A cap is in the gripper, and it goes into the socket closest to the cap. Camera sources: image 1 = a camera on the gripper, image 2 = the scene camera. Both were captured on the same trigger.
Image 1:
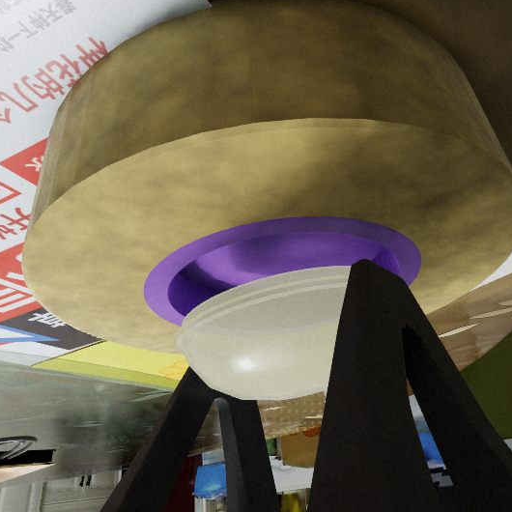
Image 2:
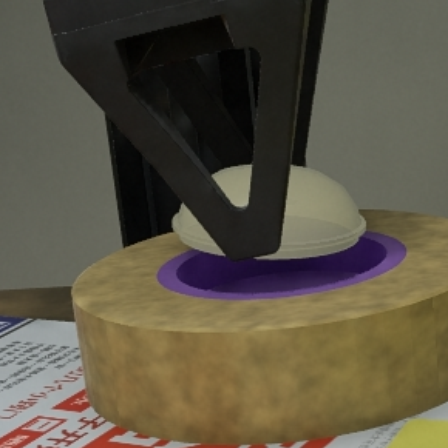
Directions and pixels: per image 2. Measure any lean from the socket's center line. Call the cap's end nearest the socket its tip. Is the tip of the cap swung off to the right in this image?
No.
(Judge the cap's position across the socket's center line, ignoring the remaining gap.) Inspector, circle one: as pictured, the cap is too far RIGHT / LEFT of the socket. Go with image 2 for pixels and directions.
Left
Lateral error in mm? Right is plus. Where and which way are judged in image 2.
-3 mm
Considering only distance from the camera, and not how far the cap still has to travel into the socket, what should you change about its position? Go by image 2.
Move it closer to the camera
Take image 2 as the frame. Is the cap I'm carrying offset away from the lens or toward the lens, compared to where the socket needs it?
It's offset away from the lens.
